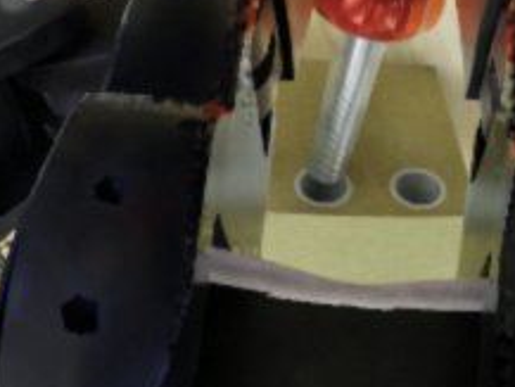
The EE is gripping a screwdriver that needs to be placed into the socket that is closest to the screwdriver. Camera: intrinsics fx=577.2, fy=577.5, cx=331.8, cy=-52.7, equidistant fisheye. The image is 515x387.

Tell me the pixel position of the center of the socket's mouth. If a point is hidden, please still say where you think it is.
(323, 185)
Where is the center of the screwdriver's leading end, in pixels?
(325, 169)
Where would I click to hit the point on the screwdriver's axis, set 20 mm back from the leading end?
(341, 114)
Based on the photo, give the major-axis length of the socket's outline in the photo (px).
48
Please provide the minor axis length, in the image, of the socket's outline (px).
34
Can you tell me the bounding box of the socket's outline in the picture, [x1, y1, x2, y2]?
[299, 168, 347, 202]
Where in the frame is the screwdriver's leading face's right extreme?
(345, 173)
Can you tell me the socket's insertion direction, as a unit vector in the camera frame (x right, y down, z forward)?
[-0.10, 0.92, 0.39]
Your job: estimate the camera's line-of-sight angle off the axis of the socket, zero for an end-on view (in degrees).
43.7
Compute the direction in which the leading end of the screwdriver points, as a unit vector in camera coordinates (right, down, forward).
[-0.19, 0.88, 0.43]
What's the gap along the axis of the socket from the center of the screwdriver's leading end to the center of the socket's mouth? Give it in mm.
4.3 mm
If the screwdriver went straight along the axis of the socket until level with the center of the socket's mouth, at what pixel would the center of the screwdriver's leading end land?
(324, 181)
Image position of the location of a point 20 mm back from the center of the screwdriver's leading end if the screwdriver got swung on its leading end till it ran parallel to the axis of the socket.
(332, 110)
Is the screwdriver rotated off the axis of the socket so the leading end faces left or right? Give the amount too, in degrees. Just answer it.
5.8 degrees left
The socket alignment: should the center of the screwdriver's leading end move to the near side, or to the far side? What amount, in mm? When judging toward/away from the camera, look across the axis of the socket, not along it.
1.6 mm to the near side
